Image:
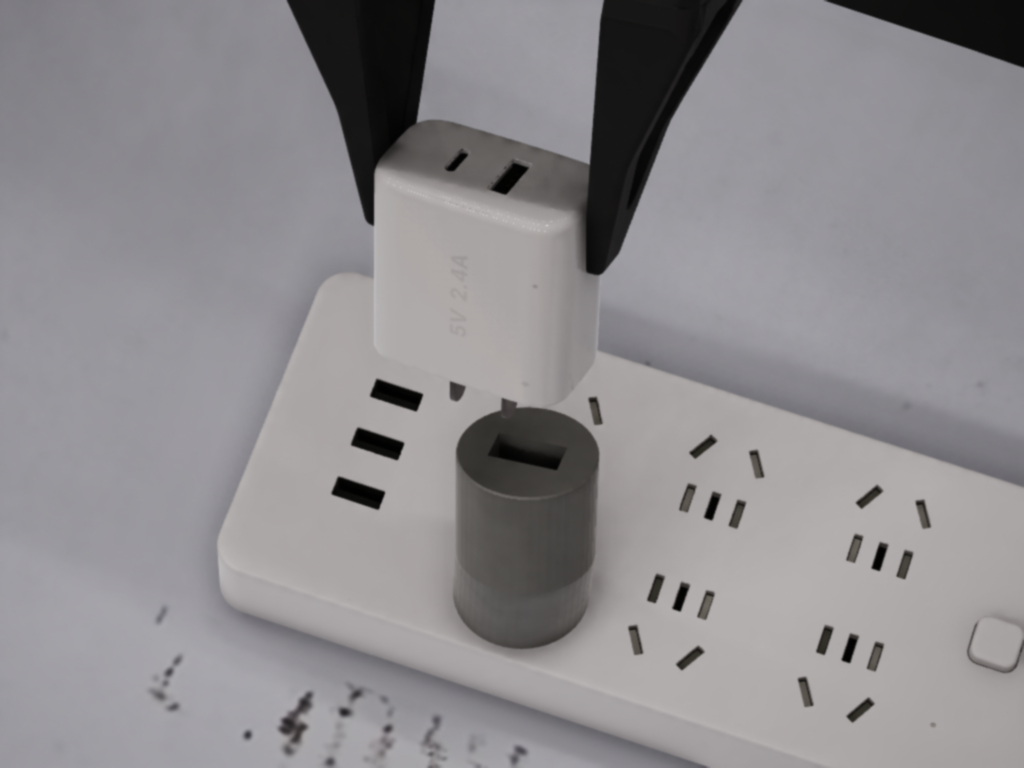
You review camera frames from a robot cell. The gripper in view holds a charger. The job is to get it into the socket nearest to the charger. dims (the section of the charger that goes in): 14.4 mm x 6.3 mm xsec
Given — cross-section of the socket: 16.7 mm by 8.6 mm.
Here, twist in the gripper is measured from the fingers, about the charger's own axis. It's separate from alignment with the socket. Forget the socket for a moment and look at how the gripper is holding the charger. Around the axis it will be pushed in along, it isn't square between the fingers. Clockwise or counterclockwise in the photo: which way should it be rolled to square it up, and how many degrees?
counterclockwise, 8 degrees
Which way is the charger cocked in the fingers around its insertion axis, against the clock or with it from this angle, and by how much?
With the clock, 8°
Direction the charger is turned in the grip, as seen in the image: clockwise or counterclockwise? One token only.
clockwise
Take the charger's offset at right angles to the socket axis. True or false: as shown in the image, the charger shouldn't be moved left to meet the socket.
True
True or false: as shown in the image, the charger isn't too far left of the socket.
False
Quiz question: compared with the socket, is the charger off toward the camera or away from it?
Toward it
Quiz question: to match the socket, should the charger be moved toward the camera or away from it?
Away from it
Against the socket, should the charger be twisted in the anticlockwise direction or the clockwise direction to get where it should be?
anticlockwise
